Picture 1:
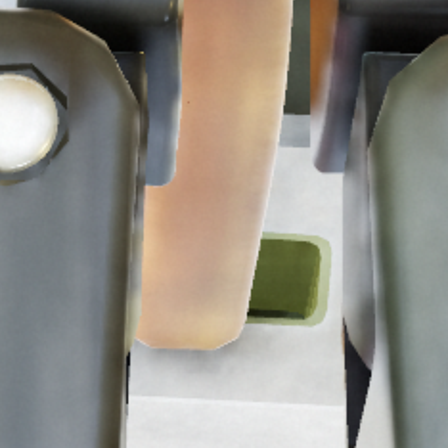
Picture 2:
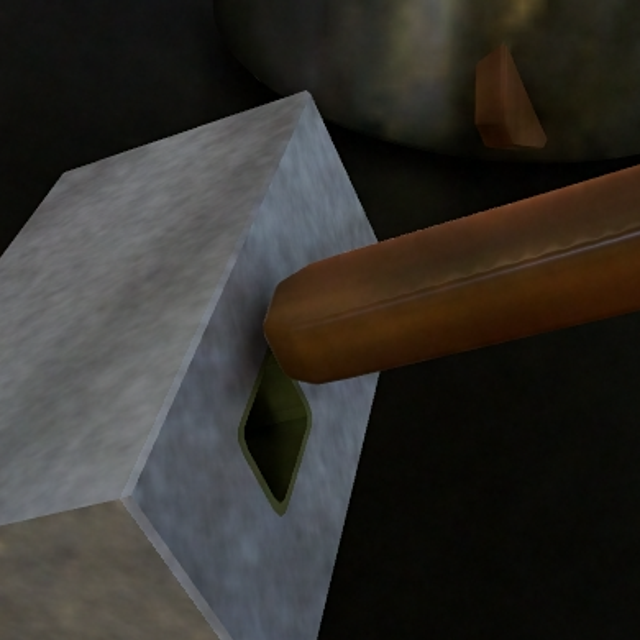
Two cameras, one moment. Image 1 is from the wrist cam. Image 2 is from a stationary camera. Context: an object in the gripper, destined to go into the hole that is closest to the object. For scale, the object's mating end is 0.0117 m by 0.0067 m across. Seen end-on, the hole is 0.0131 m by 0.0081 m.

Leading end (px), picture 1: [185, 321]
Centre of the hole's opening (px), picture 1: [254, 277]
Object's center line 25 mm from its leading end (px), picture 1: [195, 214]
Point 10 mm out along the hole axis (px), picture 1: [260, 237]
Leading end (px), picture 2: [278, 331]
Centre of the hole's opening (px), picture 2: [277, 425]
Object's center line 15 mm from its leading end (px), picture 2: [437, 291]
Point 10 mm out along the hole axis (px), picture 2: [383, 400]
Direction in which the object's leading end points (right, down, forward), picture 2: [-0.93, 0.20, 0.31]
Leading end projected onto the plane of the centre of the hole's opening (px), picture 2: [268, 334]
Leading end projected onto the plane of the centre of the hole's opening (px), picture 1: [185, 325]
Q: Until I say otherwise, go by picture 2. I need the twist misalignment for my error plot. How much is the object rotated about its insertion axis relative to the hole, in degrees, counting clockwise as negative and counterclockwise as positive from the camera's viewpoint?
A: 2°
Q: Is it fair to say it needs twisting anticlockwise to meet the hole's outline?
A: No
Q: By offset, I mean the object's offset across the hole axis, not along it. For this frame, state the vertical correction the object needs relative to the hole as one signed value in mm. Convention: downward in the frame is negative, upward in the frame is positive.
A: -8 mm
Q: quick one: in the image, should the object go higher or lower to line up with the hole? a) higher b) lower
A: b
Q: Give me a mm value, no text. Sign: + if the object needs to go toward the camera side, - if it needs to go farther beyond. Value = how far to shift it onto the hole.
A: 3
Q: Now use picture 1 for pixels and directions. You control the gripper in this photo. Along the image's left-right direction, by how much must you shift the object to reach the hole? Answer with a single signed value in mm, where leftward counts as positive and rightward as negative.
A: -6 mm
